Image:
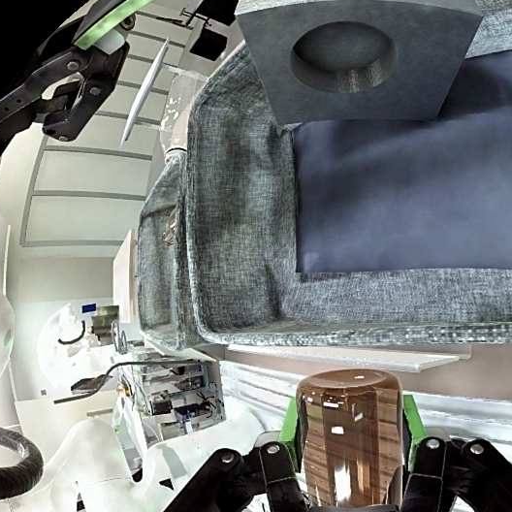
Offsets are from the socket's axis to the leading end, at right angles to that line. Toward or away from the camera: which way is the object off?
Away from the camera
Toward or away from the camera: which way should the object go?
Toward the camera
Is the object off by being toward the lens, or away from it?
Away from the lens, 30 mm.
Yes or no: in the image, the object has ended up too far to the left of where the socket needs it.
Yes
